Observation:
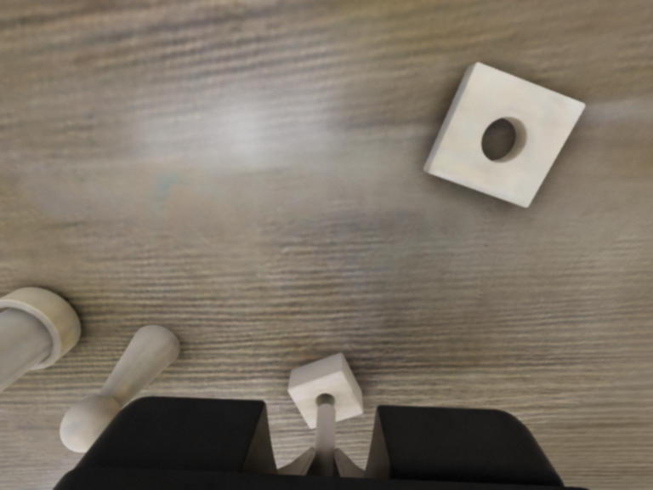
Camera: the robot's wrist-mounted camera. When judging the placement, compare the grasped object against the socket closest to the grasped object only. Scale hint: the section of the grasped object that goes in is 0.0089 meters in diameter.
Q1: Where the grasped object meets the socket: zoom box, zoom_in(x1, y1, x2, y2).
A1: zoom_in(250, 360, 370, 480)
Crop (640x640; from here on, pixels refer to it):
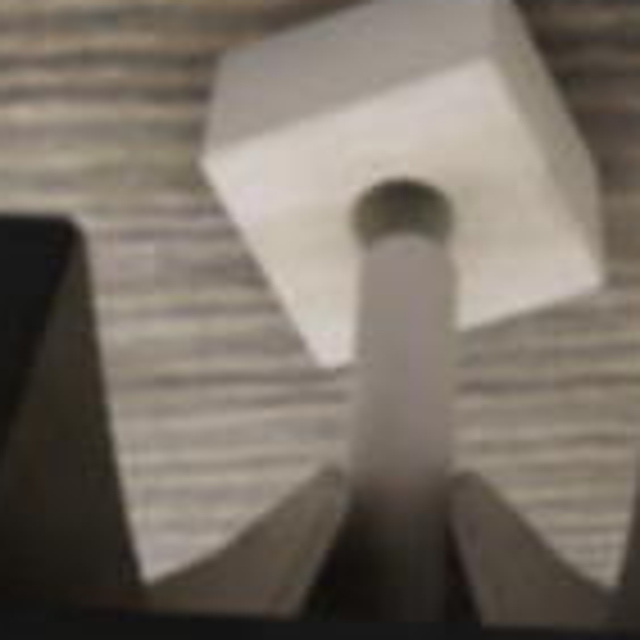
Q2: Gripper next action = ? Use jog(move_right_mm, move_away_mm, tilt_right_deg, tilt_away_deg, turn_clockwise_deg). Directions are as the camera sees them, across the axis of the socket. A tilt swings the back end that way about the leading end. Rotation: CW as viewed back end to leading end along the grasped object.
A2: jog(-0.6, 3.0, 0, -1, 0)
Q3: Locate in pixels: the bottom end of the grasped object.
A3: (408, 266)
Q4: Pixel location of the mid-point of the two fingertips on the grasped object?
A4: (394, 519)
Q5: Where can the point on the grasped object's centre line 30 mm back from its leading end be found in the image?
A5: (393, 593)
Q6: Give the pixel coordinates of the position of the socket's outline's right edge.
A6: (456, 226)
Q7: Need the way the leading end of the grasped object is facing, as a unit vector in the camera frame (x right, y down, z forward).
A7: [0.04, -0.35, 0.94]
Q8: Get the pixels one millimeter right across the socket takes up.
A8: 10.6
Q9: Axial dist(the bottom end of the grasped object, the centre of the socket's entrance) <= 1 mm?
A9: no
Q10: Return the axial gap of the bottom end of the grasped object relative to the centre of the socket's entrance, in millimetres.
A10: 8.0 mm
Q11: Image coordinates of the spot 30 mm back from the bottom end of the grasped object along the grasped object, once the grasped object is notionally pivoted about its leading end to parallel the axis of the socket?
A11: (393, 588)
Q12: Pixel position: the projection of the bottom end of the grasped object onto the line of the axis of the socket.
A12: (400, 292)
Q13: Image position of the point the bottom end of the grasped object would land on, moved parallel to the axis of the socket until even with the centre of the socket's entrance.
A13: (411, 199)
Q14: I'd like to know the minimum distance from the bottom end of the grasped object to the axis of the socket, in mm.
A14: 3.0 mm
